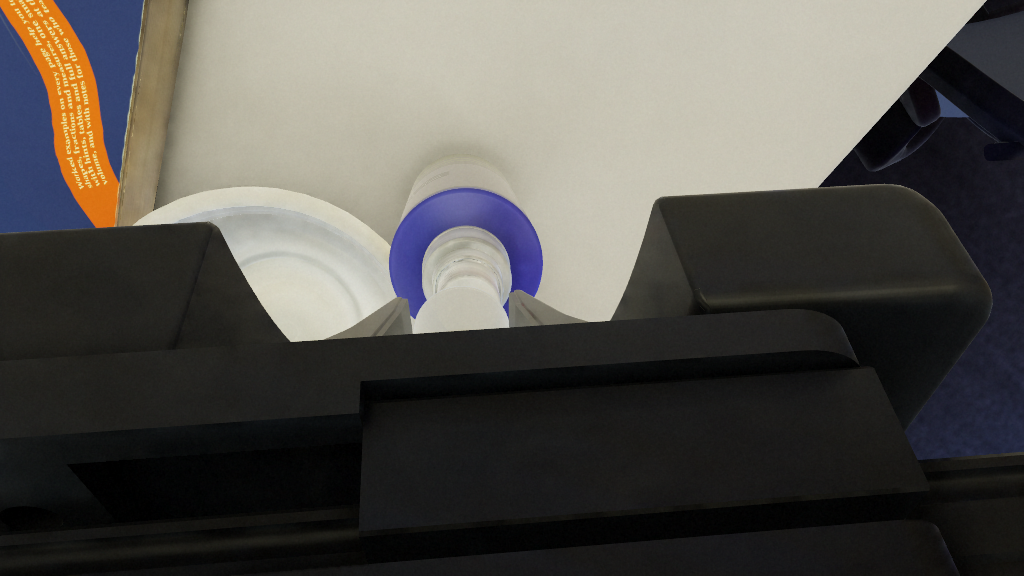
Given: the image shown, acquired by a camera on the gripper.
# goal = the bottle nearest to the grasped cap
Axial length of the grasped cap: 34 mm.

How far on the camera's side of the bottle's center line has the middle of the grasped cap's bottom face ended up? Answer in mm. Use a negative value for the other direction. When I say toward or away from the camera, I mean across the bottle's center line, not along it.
2
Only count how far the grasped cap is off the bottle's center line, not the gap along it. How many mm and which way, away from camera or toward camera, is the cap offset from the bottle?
2 mm toward the camera.
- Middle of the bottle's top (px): (468, 307)
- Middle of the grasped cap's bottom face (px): (462, 332)
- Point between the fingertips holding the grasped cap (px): (456, 309)
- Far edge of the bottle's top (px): (471, 338)
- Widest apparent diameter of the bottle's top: 65 px
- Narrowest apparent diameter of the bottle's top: 62 px
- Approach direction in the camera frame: [-0.08, -0.25, 0.97]
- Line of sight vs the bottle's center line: 15.7°
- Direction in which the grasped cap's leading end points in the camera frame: [-0.07, -0.24, 0.97]
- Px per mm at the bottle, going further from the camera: 3.6
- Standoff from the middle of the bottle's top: 28 mm
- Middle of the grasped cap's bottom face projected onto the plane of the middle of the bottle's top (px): (460, 301)
